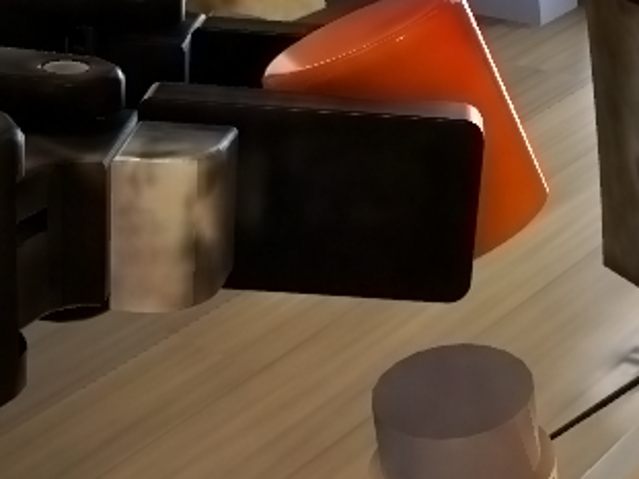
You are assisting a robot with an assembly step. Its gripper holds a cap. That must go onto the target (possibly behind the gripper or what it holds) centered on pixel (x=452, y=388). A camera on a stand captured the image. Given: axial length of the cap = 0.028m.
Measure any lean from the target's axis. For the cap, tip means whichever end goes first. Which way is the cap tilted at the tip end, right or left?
Right

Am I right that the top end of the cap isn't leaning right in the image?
Yes

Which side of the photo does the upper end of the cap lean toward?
The left.

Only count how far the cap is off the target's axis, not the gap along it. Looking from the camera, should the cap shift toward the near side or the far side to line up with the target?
Far side

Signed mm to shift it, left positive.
2.1 mm

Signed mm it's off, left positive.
-2.1 mm

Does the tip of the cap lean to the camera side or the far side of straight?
It leans to the camera side, by 6.5°.

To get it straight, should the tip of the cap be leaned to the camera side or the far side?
Lean it 6.5° to the far side.

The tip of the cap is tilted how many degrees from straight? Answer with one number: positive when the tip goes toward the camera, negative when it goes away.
+6.5°
